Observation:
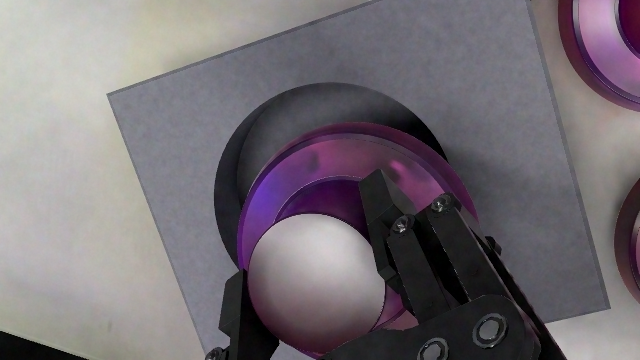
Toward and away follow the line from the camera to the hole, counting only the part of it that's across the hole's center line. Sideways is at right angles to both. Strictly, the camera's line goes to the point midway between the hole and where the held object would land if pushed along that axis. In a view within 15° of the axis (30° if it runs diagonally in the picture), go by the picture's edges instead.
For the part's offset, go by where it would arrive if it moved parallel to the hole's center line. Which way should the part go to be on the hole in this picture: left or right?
left
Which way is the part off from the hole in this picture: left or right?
right
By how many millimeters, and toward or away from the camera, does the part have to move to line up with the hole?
8 mm toward the camera.
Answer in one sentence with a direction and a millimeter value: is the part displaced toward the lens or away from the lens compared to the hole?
It is displaced 8 mm away from the lens.
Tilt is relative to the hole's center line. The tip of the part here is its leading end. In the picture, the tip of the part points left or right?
right
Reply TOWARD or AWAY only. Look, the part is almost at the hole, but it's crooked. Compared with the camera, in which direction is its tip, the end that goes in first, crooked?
AWAY
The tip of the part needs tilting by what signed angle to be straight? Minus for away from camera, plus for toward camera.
+3°
